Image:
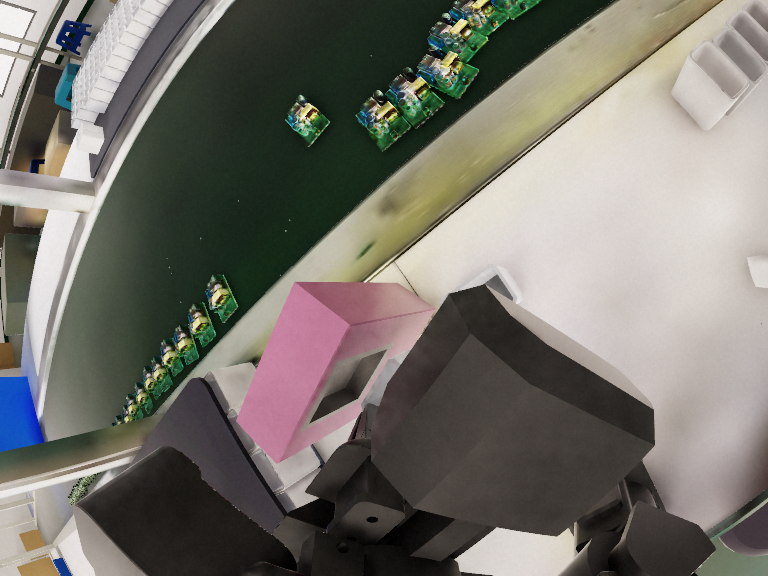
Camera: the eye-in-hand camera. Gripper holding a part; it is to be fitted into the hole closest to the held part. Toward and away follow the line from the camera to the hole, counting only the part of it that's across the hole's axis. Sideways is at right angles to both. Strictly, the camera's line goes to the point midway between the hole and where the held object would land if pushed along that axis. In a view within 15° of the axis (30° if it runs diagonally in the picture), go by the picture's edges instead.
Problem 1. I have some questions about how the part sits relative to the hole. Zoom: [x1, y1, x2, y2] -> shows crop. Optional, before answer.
[280, 260, 480, 460]
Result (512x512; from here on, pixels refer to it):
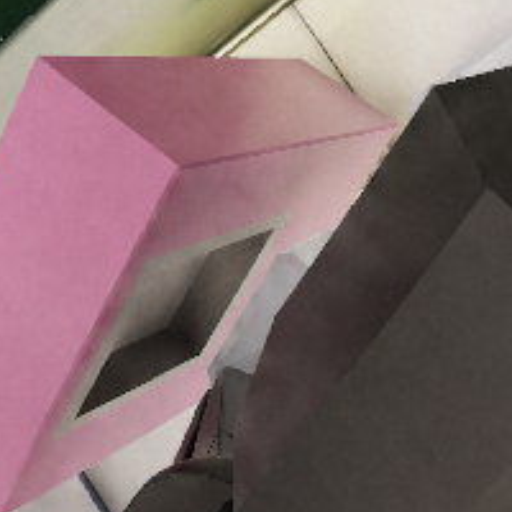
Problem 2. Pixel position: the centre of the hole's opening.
x=180, y=319
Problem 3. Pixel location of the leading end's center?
x=309, y=277
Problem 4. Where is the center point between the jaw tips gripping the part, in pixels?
x=239, y=393
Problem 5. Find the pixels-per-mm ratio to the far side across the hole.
1.5
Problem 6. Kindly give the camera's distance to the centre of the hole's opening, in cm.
19.2 cm
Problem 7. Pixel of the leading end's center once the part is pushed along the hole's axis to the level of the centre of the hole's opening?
x=253, y=235
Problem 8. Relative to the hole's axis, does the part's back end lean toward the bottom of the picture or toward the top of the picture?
Down
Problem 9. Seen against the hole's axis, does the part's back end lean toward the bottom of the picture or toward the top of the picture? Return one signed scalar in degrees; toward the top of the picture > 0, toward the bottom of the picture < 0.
-5
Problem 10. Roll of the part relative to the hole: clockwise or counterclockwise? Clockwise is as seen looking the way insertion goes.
Counterclockwise
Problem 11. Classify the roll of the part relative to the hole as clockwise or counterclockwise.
Counterclockwise
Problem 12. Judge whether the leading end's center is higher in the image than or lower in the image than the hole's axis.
Higher
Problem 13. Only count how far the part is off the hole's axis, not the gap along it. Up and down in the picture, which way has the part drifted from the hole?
Up
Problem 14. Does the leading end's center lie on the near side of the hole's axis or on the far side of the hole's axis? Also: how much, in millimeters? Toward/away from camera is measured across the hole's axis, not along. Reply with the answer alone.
Far side, 3.8 mm
